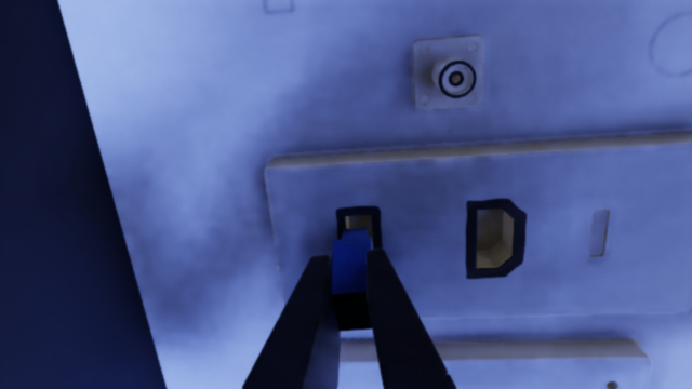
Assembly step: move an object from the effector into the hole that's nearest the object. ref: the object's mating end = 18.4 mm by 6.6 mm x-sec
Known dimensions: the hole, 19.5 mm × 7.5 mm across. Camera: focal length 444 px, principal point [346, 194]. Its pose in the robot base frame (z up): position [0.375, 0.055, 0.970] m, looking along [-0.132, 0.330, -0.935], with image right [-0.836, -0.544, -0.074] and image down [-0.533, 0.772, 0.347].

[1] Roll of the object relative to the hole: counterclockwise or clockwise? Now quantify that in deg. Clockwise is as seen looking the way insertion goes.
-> Counterclockwise, 3°
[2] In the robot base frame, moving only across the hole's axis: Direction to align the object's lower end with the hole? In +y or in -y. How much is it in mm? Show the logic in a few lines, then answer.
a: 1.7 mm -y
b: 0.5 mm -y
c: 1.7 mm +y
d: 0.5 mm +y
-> Move right ≈ 0.0 mm, along [-0.88, -0.48, 0.00]
Move away from the camera ≈ -1.9 mm, along [-0.48, 0.88, 0.00]
y: 0.0 × -0.48 + -1.9 × 0.88 = -1.7 mm
So: a
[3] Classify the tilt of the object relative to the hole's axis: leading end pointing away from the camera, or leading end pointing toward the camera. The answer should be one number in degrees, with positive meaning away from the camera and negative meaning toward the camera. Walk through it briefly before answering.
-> Leading end at [359, 258]
20 mm back along its center line: [355, 297]
If it were straight, that would be at [355, 299]
The difference has a component of 1.3 px toward the camera
At about 3.62 px/mm, that's 1.3 / 3.62 = 0.4 mm
Its back end leans asin(0.4 / 20) = 1° that way, so its leading end points away from the camera
So: 1
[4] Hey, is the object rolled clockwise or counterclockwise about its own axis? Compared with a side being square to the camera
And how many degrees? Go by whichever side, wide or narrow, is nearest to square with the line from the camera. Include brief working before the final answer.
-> Across its leading end, its midline runs from [347, 259] to [371, 257]
Square to the camera, that would run from [347, 257] to [371, 259]
So it's rolled about 12° counterclockwise
So: Counterclockwise, 12°
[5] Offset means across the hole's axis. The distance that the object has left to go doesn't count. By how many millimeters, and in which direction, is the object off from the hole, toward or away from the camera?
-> 1.9 mm away from the camera
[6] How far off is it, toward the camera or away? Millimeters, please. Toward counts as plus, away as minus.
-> -1.9 mm
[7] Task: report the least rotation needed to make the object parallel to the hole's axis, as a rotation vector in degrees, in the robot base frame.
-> [-1, -1, 0]
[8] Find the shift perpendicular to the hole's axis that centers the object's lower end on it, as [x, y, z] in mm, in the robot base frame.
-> [1.0, -1.7, 0.0]
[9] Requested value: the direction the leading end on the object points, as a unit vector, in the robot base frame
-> [-0.01, 0.02, -1.00]
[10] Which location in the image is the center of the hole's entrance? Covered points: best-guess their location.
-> [360, 246]
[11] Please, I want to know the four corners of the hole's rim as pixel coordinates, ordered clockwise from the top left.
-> [344, 215], [371, 214], [375, 276], [350, 277]
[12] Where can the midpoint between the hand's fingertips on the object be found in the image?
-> [347, 264]
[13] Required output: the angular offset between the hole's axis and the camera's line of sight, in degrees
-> 27°
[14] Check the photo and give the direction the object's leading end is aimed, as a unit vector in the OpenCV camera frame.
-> [0.07, -0.33, 0.94]
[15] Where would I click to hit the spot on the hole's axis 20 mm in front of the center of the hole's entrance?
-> [357, 284]
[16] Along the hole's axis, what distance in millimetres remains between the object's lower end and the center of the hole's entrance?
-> 3.2 mm
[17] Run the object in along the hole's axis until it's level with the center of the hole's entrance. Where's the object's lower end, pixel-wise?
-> [360, 252]
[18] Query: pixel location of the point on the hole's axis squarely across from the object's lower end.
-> [360, 252]
